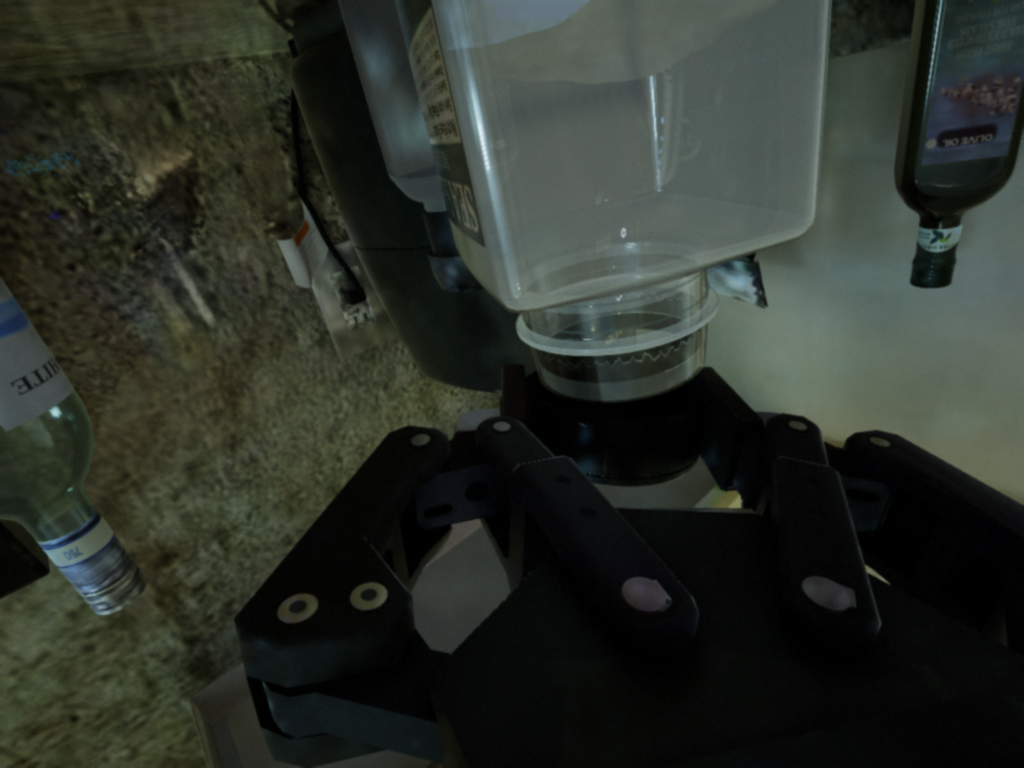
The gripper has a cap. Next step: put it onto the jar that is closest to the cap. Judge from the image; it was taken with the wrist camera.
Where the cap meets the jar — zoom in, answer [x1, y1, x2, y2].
[380, 170, 770, 560]
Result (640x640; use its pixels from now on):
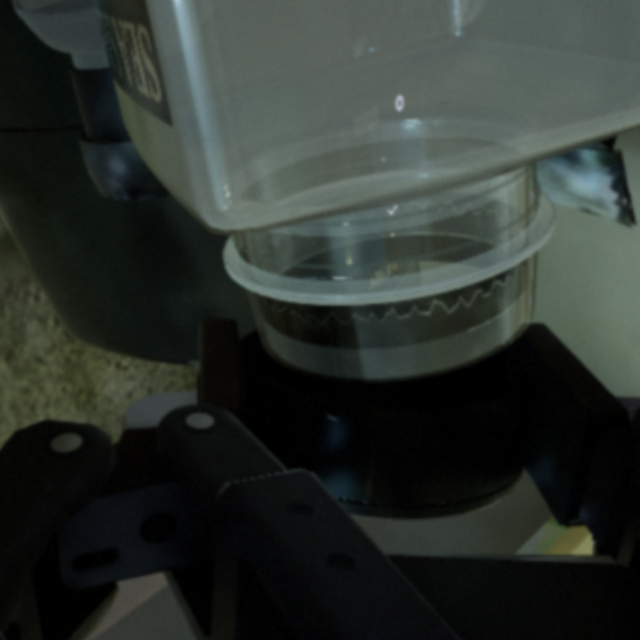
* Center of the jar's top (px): [391, 312]
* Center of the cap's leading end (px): [381, 355]
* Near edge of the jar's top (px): [401, 381]
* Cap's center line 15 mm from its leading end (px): [374, 430]
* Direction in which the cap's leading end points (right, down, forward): [0.02, -0.95, -0.32]
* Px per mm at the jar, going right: 5.6
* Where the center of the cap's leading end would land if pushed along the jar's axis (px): [376, 316]
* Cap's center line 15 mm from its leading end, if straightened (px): [389, 423]

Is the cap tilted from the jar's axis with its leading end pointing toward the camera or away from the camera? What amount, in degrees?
Away, 10 degrees

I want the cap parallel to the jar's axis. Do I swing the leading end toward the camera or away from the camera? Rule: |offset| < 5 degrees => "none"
Toward
